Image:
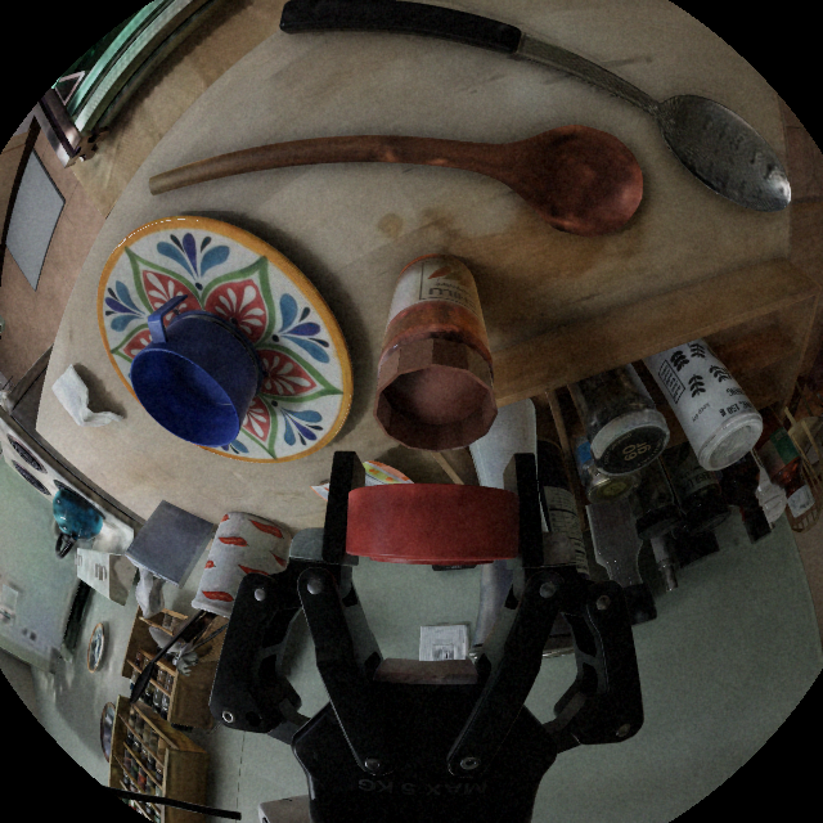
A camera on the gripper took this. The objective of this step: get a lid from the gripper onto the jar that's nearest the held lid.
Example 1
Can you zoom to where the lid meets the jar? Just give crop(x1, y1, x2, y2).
crop(270, 320, 570, 620)
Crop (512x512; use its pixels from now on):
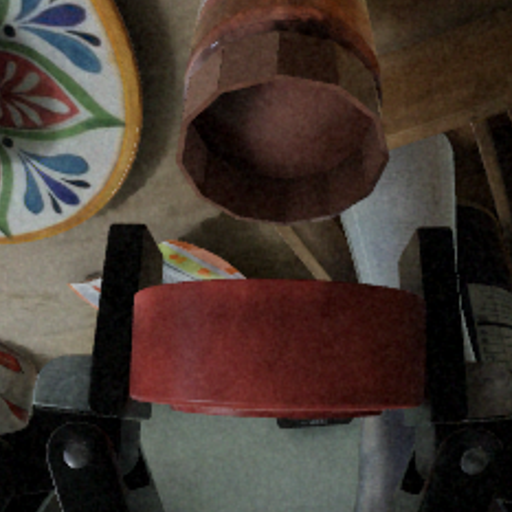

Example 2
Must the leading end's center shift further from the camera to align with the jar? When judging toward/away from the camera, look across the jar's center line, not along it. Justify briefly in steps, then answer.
Leading end at [279, 308], jar at [282, 160]
Gap along the axis ≈ 37.2 mm
Pushed straight on, it lands at [281, 168]
Its miss has a component of 7.5 px further from the camera
Scale that way ≈ 2.97 px/mm
Offset = 7.5 / 2.97 = 2.5 mm
So: no

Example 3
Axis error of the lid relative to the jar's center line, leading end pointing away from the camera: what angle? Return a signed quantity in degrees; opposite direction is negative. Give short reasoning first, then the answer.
If it were straight, the lid would be seen about 61° from end-on
It's seen about 81° from end-on
Its back end leans 81 - 61 = 20° further from the camera, so its leading end points nearer to the camera
So: -20
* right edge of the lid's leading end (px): [422, 307]
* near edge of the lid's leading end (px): [280, 277]
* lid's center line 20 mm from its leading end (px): [276, 410]
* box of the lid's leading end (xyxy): [134, 277, 426, 326]
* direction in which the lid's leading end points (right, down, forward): [0.04, -0.91, 0.41]
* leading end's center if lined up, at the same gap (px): [279, 301]
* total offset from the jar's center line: 2.5 mm
